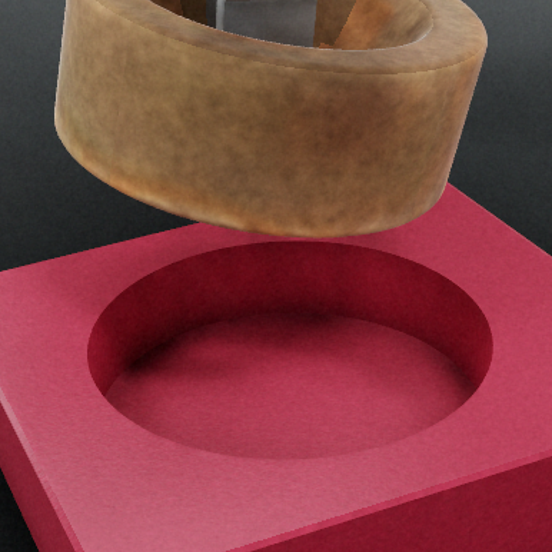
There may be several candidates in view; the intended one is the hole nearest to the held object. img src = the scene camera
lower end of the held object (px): (249, 145)
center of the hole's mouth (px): (286, 336)
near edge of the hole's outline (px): (292, 459)
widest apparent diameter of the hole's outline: 405 px
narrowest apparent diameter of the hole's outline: 217 px
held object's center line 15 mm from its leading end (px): (263, 73)
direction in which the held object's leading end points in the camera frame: [-0.13, 0.82, 0.56]
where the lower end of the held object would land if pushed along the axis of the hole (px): (254, 280)
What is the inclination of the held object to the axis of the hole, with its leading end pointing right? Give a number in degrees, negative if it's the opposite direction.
-12
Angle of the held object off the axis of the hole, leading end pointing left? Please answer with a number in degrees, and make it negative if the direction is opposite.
12
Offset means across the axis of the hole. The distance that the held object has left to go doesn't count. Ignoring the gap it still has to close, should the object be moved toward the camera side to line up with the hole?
Yes
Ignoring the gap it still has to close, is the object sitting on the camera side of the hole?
No
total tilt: 13°
